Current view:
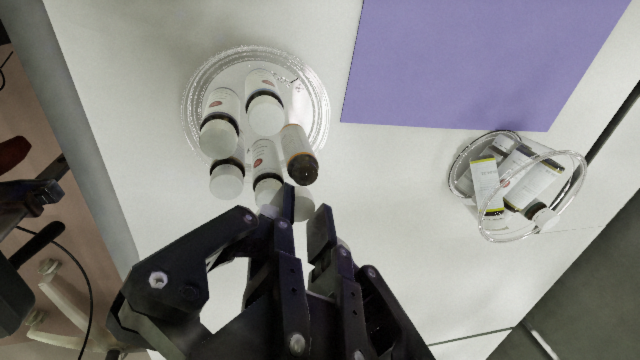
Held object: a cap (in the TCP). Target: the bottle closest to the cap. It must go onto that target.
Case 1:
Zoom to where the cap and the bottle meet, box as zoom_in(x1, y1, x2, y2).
zoom_in(240, 140, 340, 240)
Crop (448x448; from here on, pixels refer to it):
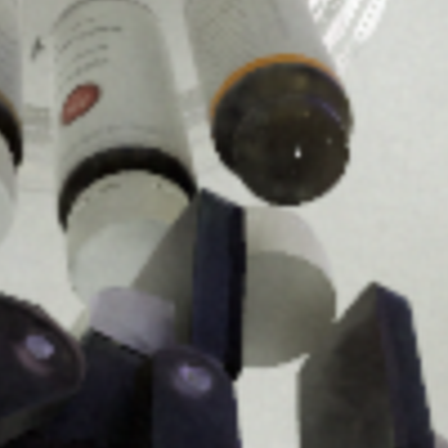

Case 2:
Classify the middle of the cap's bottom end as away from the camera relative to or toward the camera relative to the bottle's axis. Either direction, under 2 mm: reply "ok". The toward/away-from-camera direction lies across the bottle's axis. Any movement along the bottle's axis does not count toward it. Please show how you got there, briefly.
Leading end at (255, 261), bottle at (294, 160)
Gap along the axis ≈ 14.2 mm
Pushed straight on, it lands at (242, 208)
Its miss has a component of 31.4 px away from the camera
Scale that way ≈ 4.99 px/mm
Offset = 31.4 / 4.99 = 6.3 mm
=> away

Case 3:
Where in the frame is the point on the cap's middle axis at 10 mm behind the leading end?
(263, 298)

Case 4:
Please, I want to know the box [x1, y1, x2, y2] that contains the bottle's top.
[237, 112, 349, 206]

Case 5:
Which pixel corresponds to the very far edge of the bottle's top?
(306, 204)

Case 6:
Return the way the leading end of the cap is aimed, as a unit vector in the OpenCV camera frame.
[-0.19, -0.50, 0.85]

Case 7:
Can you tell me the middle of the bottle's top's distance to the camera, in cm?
20.1 cm
